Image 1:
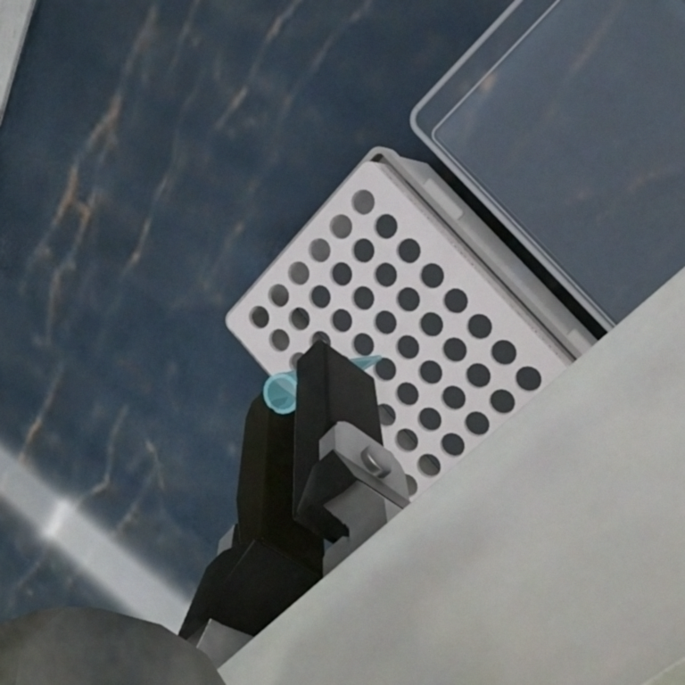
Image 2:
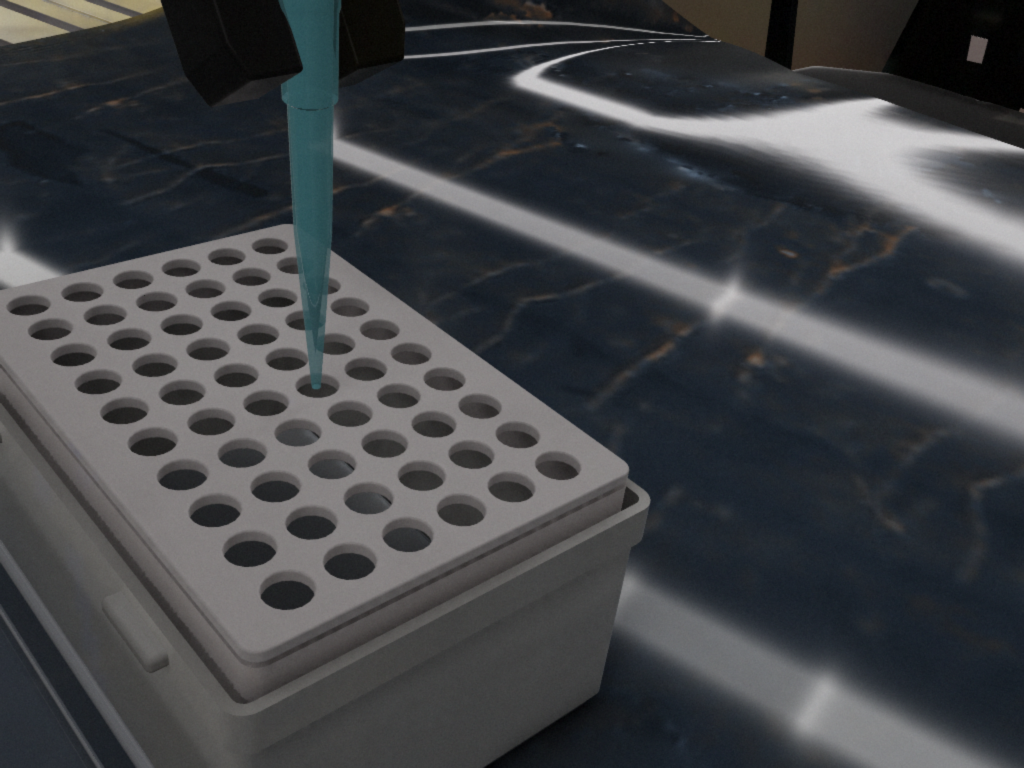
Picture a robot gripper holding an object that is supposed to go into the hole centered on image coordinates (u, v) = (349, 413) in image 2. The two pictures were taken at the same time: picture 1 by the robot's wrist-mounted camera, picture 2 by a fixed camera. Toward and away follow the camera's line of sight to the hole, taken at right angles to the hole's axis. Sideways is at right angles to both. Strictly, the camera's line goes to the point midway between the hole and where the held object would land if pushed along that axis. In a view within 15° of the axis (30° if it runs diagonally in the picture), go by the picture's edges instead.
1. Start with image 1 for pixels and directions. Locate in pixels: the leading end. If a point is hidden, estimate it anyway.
[379, 357]
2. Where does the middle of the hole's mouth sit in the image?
[362, 345]
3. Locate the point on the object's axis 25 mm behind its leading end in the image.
[350, 367]
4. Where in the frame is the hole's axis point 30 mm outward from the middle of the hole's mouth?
[324, 360]
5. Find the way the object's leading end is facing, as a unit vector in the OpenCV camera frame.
[0.37, -0.10, 0.92]
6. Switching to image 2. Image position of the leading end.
[316, 386]
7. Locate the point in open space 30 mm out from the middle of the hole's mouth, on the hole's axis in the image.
[354, 261]
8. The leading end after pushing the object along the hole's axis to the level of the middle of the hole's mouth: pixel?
[316, 398]
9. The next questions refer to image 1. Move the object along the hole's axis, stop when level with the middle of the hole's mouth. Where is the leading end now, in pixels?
[382, 356]
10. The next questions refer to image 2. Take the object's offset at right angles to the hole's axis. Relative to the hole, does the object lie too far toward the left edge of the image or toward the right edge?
It lies too far toward the left edge.
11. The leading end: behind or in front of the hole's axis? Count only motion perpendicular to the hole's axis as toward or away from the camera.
Behind
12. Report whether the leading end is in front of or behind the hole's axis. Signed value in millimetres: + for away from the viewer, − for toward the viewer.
4
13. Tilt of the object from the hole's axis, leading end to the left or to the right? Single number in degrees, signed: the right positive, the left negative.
1
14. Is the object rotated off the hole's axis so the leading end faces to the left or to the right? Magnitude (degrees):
Right, 1°
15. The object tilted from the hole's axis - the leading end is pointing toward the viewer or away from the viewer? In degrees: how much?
Away, 2°
